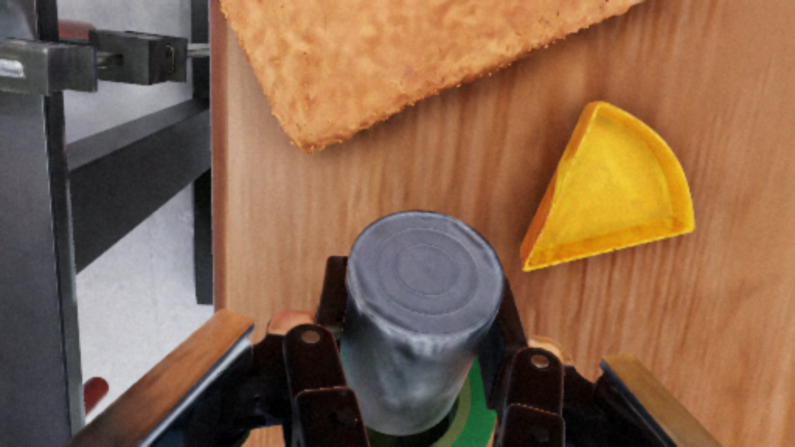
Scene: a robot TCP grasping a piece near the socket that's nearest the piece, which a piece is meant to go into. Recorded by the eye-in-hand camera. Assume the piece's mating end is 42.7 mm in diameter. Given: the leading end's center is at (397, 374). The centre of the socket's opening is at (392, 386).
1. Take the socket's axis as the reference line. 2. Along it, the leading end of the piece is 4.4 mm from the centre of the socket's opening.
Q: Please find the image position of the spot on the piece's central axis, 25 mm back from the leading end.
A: (407, 337)
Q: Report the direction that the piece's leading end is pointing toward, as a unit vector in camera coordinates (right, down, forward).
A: [-0.13, 0.64, 0.75]
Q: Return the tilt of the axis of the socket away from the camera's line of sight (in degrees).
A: 25.3
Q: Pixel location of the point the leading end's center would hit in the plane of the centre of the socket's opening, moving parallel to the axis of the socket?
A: (395, 380)
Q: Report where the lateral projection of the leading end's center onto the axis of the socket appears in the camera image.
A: (394, 381)
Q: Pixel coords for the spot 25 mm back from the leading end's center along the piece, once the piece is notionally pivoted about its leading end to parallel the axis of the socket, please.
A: (407, 339)
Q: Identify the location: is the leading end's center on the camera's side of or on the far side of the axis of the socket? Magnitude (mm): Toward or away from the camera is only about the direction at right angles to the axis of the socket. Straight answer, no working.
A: 2.7 mm to the far side
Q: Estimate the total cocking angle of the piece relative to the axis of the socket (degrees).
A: 1.7
